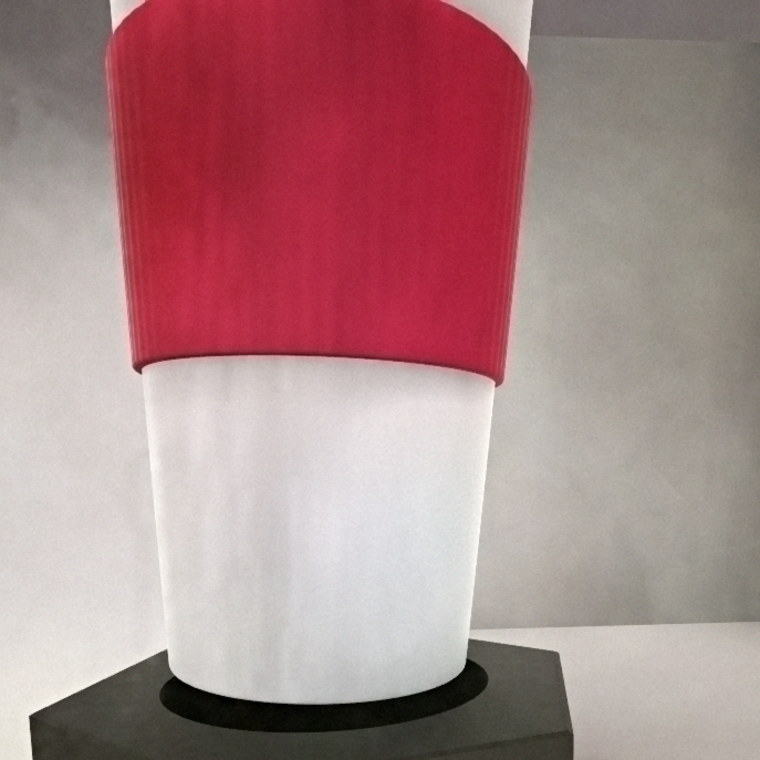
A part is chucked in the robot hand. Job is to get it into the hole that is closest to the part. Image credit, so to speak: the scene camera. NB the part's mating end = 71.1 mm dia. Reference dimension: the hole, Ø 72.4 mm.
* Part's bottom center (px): (320, 659)
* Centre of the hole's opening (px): (327, 677)
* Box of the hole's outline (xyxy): [159, 642, 487, 732]
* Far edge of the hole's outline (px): (325, 642)
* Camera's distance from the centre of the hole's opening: 17.0 cm
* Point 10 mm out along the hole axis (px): (326, 634)
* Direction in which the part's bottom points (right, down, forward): [-0.02, 0.99, 0.13]
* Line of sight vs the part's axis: 75.1°
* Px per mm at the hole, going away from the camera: 1.2
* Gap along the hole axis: 3 mm
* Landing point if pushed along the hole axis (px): (321, 671)
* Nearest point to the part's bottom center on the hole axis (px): (327, 665)
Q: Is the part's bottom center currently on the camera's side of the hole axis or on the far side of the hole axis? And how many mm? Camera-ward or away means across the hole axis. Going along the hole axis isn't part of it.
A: Far side, 6 mm
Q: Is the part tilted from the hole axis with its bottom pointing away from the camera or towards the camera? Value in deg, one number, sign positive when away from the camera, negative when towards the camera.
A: 1.1
